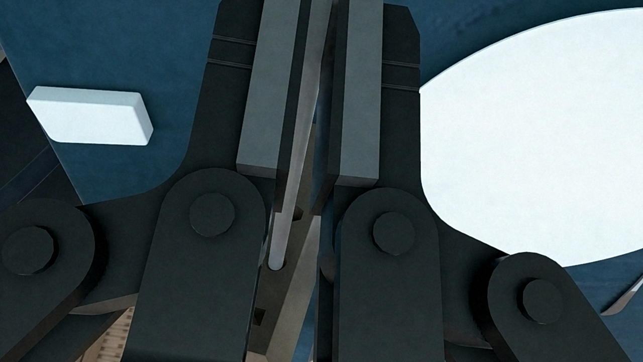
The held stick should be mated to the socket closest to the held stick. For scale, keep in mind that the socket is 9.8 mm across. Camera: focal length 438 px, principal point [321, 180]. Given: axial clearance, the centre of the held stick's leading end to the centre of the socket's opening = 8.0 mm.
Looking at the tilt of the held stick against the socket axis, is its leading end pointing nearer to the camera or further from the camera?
Further
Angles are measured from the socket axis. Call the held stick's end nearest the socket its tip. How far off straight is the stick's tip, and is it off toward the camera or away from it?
9°, away from the camera
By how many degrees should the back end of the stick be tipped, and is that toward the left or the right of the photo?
9°, toward the left.
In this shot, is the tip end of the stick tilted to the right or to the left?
It's tilted to the left.
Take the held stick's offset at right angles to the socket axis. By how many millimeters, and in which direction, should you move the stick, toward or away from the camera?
6 mm away from the camera
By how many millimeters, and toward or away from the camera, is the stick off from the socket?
6 mm toward the camera.
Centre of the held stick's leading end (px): [275, 264]
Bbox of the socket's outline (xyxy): [264, 250, 287, 271]
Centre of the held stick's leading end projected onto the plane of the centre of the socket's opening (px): [277, 273]
